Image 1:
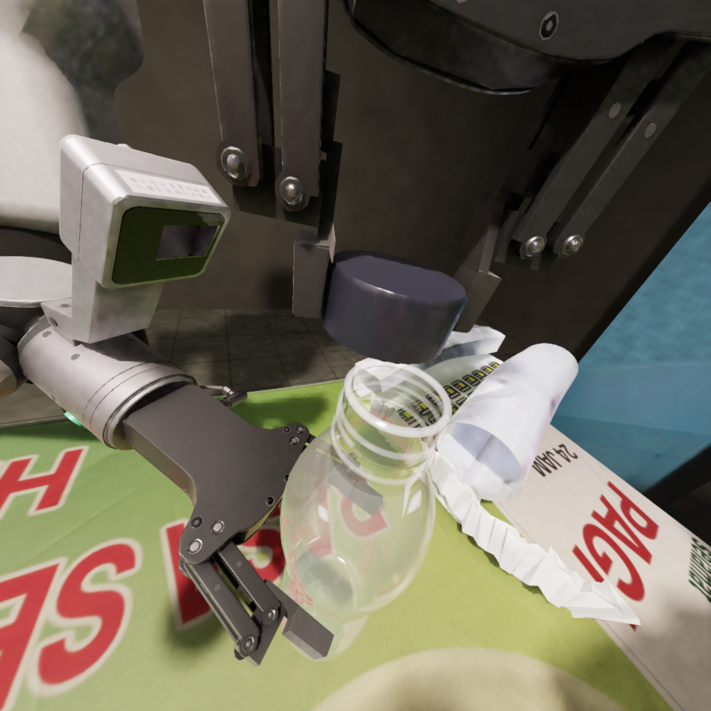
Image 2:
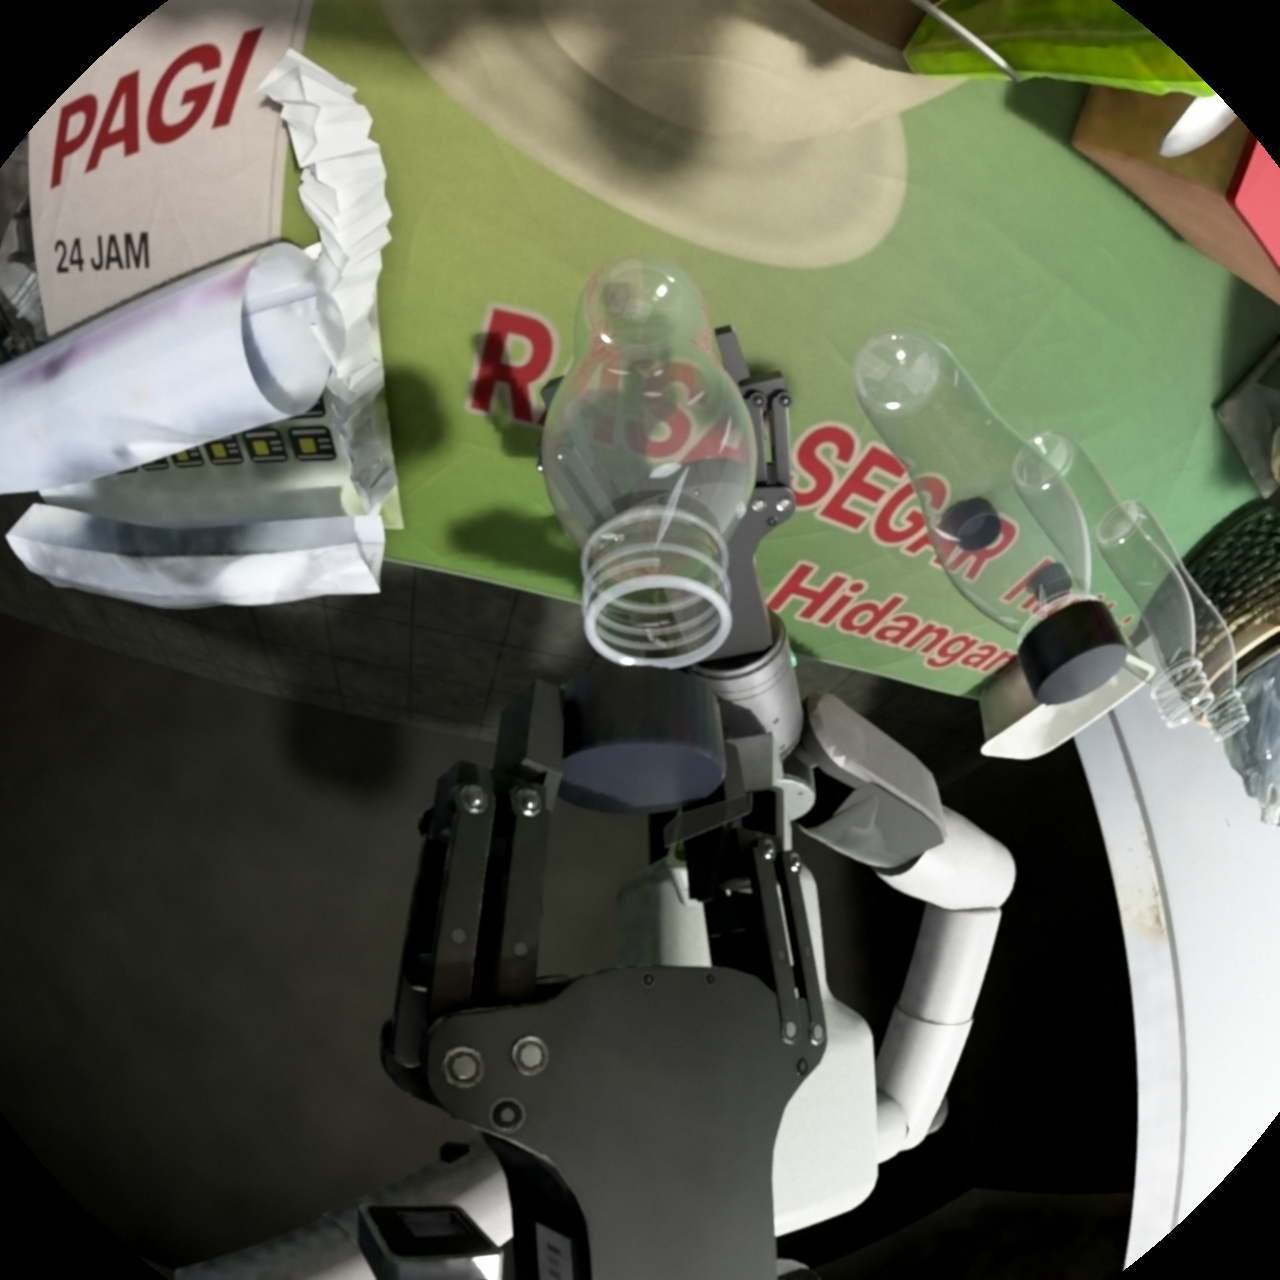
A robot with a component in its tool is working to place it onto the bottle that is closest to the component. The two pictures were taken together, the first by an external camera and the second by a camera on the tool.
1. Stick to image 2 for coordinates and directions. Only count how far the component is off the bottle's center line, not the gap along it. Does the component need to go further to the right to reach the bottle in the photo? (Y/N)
Y
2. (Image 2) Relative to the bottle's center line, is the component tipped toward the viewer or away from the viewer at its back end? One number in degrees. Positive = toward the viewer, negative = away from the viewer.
3
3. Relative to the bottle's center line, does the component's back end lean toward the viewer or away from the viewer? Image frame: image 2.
Toward
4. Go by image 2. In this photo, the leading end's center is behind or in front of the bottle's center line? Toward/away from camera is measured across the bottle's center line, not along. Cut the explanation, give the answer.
Behind
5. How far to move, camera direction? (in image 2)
15 mm toward the camera.
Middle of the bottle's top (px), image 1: (399, 388)
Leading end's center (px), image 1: (382, 325)
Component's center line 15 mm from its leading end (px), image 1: (396, 280)
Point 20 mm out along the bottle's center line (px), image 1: (420, 330)
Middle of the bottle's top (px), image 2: (657, 631)
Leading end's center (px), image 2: (633, 714)
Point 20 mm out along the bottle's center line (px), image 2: (660, 709)
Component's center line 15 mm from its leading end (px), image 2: (634, 772)
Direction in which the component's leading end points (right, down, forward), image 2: [-0.03, -0.78, 0.63]
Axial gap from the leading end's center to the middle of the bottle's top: 13 mm
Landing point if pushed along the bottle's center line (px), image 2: (632, 668)
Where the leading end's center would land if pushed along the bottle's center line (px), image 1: (373, 358)
